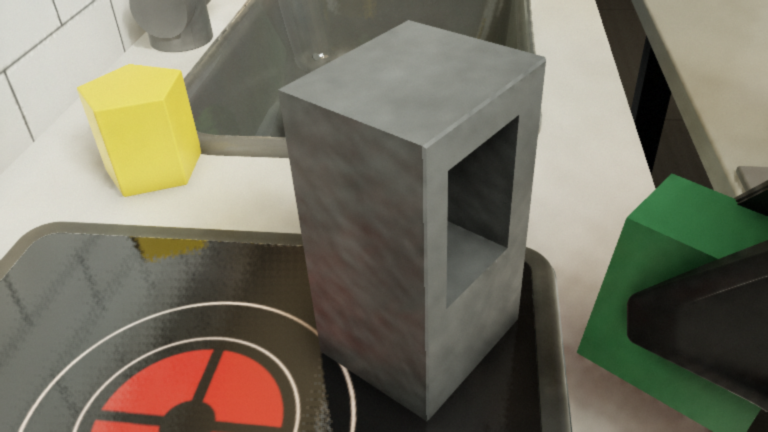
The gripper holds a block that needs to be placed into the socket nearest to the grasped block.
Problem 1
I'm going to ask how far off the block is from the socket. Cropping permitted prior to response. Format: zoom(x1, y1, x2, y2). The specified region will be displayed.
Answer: zoom(368, 32, 768, 432)
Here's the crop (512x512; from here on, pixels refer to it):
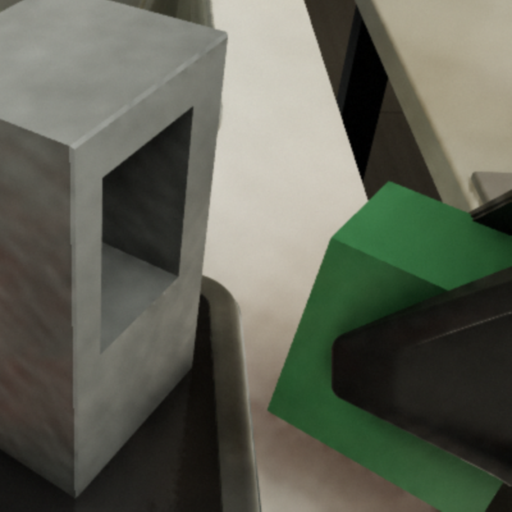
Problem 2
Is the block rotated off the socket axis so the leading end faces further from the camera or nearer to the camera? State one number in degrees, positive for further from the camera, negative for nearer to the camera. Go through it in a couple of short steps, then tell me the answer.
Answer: If it were straight, the block would be seen about 78° from end-on
It's seen about 80° from end-on
Its back end leans 80 - 78 = 2° further from the camera, so its leading end points nearer to the camera
Answer: -2
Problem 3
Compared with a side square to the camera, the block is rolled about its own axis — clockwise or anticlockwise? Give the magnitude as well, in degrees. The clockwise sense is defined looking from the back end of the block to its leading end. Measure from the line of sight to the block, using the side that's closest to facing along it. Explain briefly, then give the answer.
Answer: Across its leading end, its midline runs from (296, 375) to (361, 207)
Square to the camera, that would run from (277, 391) to (377, 201)
So it's rolled about 34° anticlockwise
Answer: 34 degrees anticlockwise
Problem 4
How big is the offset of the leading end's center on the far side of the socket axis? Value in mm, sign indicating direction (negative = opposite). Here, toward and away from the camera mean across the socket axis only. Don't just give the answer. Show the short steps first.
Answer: Leading end at (327, 297), socket at (145, 233)
Gap along the axis ≈ 29.4 mm
Pushed straight in, it lands at (185, 237)
Its miss has a component of 38.0 px further from the camera
Scale that way ≈ 2.07 px/mm
Offset = 38.0 / 2.07 = 18.4 mm
Answer: 18.4
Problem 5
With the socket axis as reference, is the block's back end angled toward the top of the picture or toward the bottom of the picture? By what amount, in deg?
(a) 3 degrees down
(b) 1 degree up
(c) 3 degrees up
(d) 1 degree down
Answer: a
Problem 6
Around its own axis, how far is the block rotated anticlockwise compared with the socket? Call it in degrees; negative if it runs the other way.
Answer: -8
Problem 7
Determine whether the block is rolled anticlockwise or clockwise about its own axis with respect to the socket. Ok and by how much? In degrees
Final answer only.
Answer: 8 degrees clockwise
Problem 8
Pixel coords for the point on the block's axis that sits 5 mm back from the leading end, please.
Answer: (353, 310)
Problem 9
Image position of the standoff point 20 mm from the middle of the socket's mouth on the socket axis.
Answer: (245, 277)
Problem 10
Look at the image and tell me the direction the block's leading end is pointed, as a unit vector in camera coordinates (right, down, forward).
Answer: [-0.77, -0.42, 0.48]
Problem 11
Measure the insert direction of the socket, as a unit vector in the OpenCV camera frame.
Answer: [-0.77, -0.37, 0.53]
